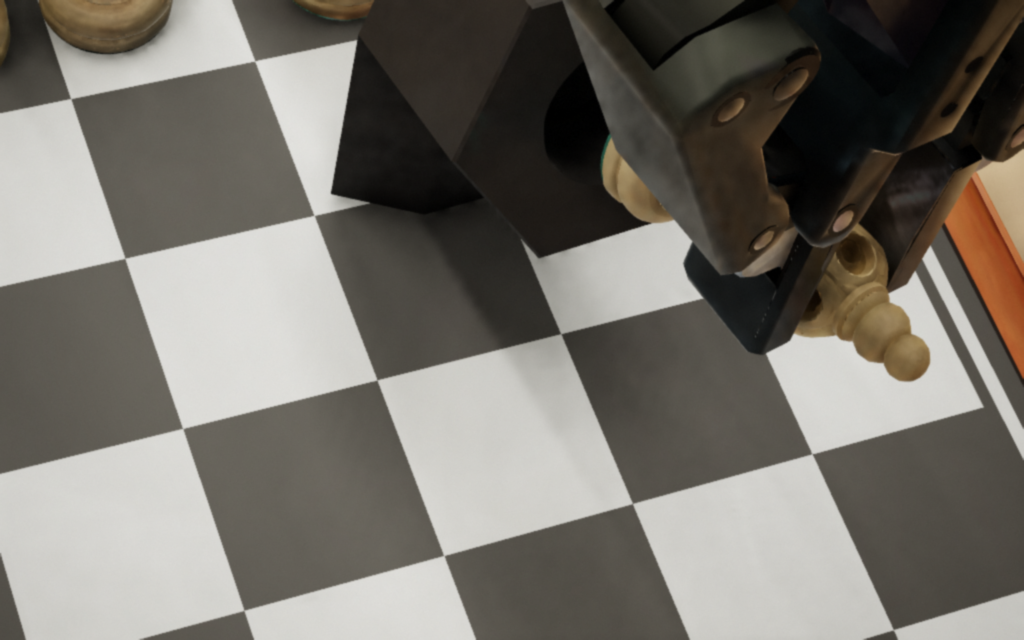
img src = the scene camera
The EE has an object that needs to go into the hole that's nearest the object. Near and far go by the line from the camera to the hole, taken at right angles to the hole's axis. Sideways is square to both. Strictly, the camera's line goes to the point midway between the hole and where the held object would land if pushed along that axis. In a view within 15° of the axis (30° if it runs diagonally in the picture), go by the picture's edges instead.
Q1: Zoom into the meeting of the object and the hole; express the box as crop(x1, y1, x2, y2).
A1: crop(430, 0, 950, 520)
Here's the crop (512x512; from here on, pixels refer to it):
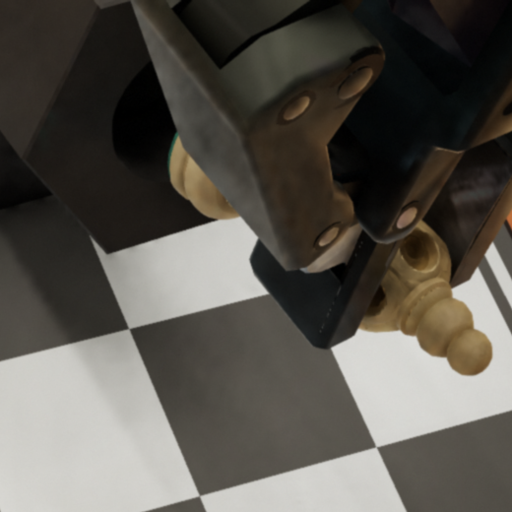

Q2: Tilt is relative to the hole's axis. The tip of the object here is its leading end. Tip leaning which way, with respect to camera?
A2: Toward the camera.

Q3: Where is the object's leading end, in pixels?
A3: (225, 129)

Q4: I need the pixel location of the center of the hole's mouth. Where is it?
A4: (183, 113)

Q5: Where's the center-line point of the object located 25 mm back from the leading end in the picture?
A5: (317, 212)

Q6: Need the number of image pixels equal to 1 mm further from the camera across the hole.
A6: 4.1

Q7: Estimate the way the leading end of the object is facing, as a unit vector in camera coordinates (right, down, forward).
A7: [-0.60, -0.61, 0.51]

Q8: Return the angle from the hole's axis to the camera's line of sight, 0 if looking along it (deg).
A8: 43

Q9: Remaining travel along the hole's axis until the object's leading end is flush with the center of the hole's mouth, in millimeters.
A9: 9.2 mm

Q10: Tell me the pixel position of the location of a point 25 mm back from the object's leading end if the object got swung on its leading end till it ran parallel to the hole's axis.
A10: (291, 206)

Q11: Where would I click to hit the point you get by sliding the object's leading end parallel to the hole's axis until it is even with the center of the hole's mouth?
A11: (202, 102)
